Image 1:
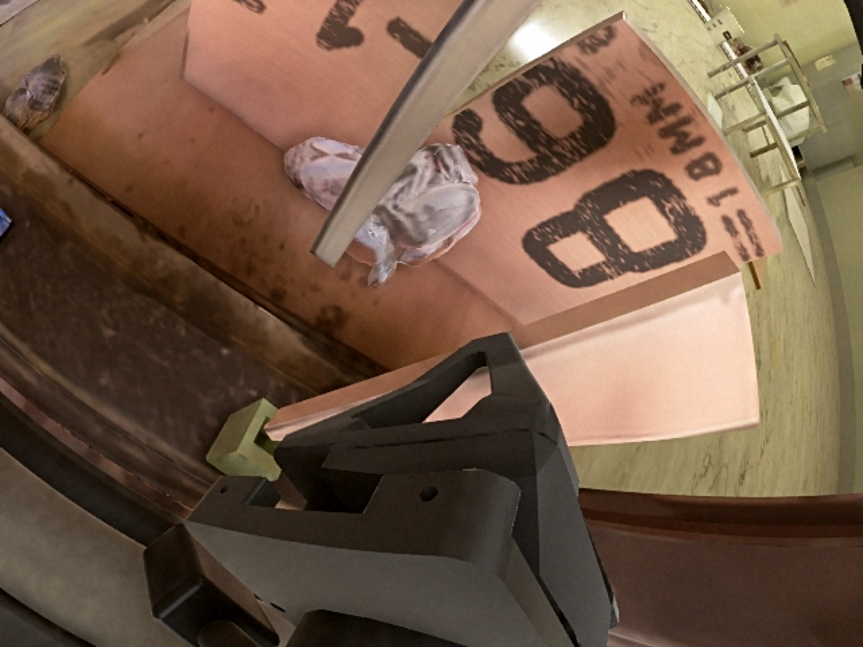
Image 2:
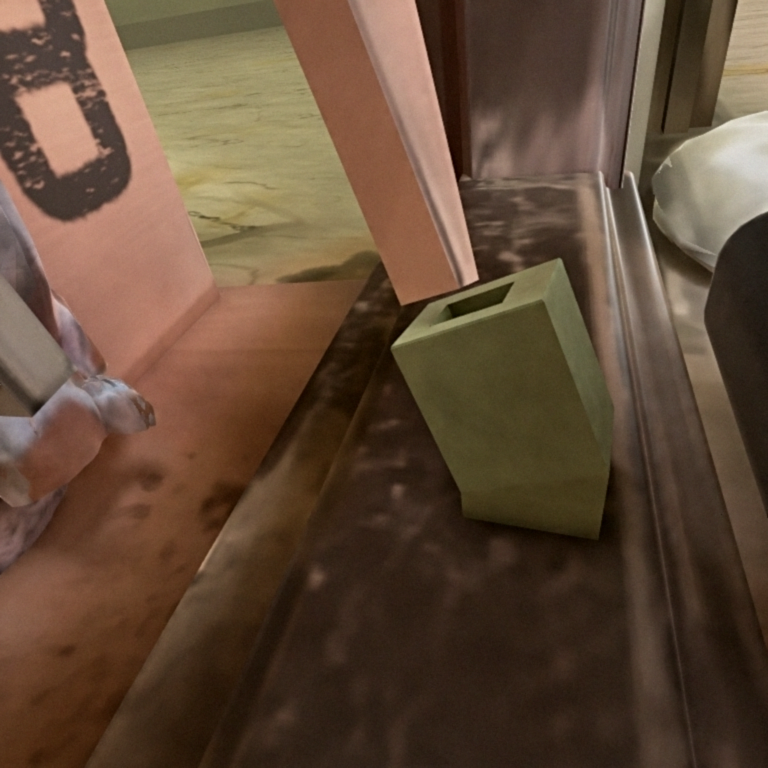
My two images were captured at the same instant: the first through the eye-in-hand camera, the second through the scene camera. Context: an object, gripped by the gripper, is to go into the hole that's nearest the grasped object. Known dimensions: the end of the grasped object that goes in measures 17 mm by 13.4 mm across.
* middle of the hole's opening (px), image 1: [269, 436]
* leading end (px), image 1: [276, 424]
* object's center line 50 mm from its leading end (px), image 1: [343, 416]
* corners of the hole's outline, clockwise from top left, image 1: [266, 415], [286, 430], [273, 457], [252, 442]
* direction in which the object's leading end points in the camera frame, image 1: [-0.85, 0.22, 0.48]
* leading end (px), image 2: [438, 293]
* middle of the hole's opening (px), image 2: [472, 303]
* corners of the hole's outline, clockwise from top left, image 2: [447, 304], [515, 281], [502, 303], [429, 326]
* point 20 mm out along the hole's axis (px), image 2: [437, 222]
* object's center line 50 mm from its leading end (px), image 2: [367, 68]
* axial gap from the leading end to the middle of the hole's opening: 5.5 mm
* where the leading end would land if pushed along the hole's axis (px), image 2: [448, 314]
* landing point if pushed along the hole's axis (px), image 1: [271, 426]
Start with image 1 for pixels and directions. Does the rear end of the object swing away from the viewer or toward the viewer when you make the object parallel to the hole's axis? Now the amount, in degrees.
toward, 4 degrees
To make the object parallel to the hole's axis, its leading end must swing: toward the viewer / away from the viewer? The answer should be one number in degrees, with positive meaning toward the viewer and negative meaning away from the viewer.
-4
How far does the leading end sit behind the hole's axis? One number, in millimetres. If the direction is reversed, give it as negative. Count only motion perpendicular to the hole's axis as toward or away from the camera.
3.3
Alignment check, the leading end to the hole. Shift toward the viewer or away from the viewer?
toward
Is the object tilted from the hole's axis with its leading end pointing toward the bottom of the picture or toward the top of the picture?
up
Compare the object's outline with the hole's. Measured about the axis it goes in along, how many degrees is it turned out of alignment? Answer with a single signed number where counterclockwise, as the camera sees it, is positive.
-14 degrees
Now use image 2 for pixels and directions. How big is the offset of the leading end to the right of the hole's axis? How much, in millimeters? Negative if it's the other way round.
-6.0
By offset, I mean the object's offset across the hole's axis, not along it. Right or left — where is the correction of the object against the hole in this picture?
Right
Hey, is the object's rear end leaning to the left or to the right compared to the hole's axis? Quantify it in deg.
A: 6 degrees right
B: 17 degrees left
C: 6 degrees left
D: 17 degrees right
A
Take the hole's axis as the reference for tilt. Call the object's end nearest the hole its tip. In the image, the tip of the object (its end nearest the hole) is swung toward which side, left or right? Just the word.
left
